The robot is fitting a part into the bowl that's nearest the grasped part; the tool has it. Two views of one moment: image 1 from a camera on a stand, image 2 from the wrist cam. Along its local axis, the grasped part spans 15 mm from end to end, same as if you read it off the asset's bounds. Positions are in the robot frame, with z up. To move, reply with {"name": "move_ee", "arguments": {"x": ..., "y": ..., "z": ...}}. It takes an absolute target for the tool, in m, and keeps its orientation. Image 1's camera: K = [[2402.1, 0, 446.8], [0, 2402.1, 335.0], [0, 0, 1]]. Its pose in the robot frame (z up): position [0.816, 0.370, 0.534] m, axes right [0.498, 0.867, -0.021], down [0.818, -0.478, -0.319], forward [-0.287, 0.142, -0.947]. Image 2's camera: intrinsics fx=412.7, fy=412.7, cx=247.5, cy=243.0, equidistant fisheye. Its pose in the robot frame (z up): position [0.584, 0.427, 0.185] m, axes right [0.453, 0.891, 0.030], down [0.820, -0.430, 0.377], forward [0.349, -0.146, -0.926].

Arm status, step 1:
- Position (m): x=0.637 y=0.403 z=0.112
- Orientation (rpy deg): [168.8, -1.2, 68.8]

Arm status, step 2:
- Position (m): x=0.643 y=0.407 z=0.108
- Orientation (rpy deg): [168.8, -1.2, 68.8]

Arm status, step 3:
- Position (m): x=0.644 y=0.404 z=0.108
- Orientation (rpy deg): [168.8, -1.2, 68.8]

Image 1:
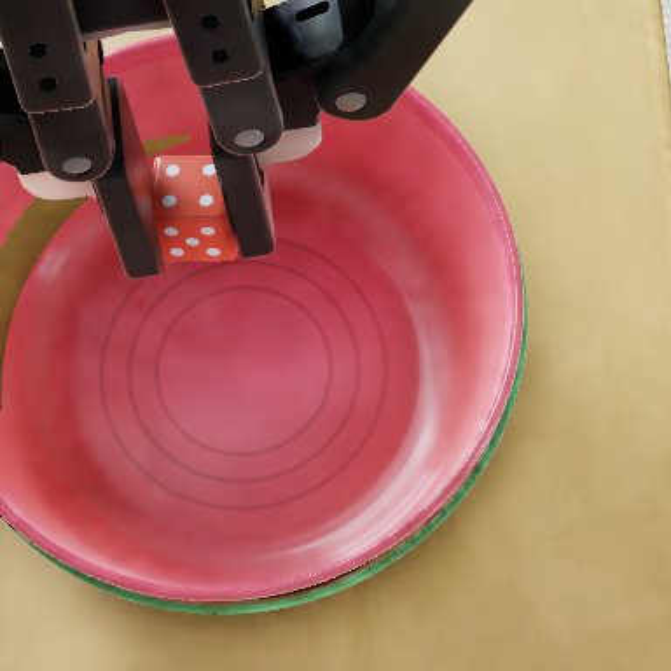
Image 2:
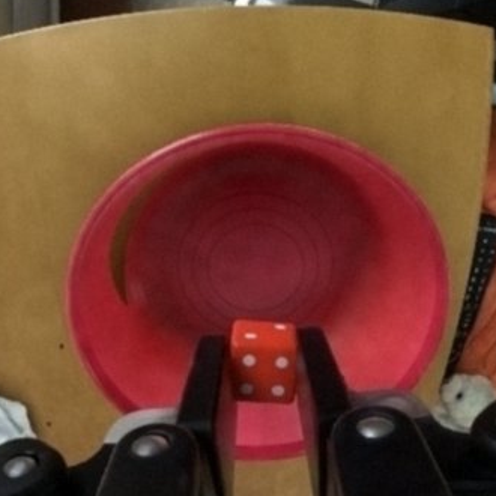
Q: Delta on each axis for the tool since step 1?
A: x=0.007 y=0.001 z=-0.004
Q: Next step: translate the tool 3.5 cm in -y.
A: {"name": "move_ee", "arguments": {"x": 0.644, "y": 0.369, "z": 0.108}}
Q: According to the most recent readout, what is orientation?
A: [168.8, -1.2, 68.8]
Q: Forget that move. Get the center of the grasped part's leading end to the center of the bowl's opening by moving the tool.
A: {"name": "move_ee", "arguments": {"x": 0.652, "y": 0.402, "z": 0.090}}
